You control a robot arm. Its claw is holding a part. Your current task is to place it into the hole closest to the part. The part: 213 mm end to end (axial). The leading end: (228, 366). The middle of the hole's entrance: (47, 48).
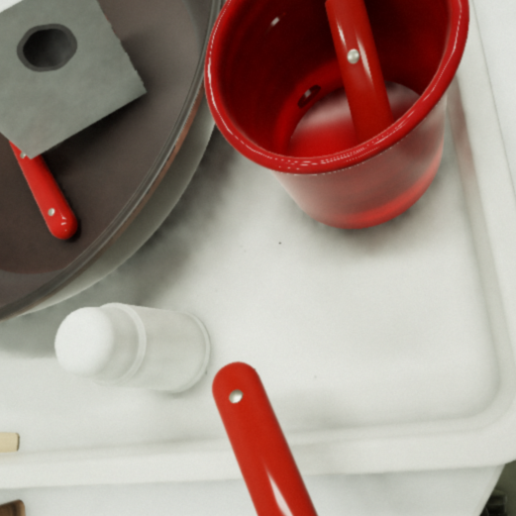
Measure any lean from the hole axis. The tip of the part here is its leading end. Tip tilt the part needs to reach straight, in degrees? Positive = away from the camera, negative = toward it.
-23°
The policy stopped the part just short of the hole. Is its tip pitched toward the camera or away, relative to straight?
Its tip is pitched away from the camera.
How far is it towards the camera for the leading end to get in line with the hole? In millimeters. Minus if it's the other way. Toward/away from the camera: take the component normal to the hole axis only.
-2
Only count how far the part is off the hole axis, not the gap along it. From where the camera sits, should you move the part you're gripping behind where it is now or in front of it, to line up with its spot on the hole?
Behind
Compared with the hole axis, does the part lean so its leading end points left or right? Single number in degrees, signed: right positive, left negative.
6
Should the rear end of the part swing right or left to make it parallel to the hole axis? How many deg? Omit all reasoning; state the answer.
6 degrees right
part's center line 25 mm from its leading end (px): (251, 422)
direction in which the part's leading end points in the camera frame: [-0.38, -0.66, 0.64]
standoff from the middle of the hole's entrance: 190 mm
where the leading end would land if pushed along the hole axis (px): (46, 43)
